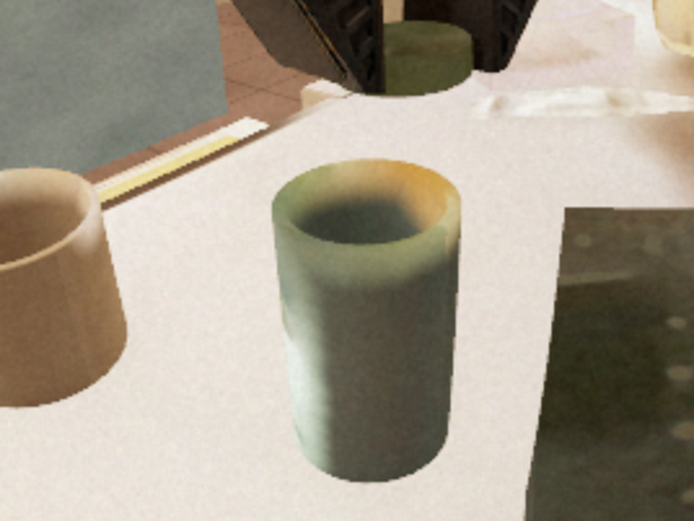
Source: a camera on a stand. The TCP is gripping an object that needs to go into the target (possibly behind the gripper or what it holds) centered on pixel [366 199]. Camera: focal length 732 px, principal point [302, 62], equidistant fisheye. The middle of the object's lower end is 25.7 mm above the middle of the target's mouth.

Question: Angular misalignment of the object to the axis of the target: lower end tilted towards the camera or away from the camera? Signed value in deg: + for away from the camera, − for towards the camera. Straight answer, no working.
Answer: -1
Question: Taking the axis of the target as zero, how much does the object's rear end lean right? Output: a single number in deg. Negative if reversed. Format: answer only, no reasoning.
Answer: -2
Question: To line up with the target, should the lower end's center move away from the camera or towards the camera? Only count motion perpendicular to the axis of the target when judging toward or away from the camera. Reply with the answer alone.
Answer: towards
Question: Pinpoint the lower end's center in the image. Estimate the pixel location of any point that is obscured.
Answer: [403, 74]
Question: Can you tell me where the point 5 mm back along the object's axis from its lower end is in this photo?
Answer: [402, 48]
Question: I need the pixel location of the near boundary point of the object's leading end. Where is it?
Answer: [406, 98]
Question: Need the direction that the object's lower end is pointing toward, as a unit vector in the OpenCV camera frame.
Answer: [0.10, 0.95, 0.29]
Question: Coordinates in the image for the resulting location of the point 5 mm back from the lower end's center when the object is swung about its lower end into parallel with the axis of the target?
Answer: [403, 48]
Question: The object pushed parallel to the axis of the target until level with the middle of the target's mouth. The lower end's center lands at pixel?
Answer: [405, 194]
